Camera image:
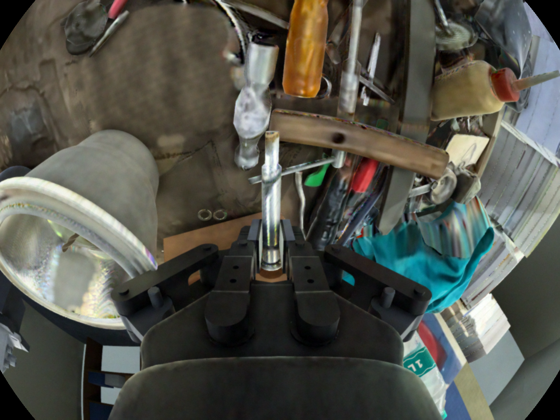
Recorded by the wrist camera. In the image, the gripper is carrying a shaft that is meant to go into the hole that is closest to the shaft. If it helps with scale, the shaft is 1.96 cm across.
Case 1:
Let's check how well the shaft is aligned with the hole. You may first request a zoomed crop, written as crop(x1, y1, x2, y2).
crop(220, 180, 350, 310)
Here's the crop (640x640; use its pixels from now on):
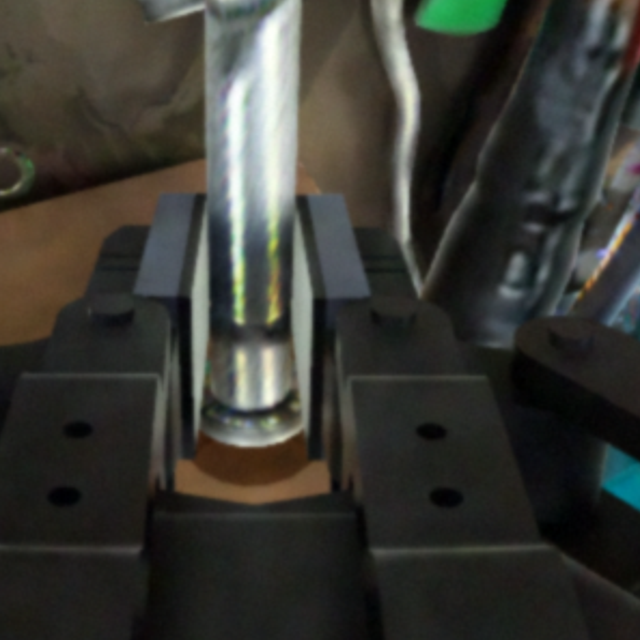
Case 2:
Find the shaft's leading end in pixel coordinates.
[249, 408]
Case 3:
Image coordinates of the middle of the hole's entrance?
[251, 423]
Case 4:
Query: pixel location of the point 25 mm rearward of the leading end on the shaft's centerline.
[250, 276]
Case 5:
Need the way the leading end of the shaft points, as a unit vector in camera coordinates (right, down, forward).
[-0.03, 0.89, 0.46]
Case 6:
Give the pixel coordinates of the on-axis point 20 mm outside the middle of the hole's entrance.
[248, 343]
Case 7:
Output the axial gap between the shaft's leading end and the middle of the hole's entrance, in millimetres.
3.7 mm
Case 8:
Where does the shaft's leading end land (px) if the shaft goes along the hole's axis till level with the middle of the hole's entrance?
[250, 422]
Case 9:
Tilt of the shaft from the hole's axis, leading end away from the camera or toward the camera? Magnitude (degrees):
Toward, 13 degrees
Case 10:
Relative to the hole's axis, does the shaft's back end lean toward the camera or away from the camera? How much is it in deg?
Away, 13 degrees
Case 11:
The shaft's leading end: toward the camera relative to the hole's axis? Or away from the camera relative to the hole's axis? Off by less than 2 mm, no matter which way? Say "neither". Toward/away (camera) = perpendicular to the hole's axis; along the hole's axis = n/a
neither
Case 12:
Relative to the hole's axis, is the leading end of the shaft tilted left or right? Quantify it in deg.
Left, 2 degrees
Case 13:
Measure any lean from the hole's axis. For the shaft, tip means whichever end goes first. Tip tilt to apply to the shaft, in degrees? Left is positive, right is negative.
-2°
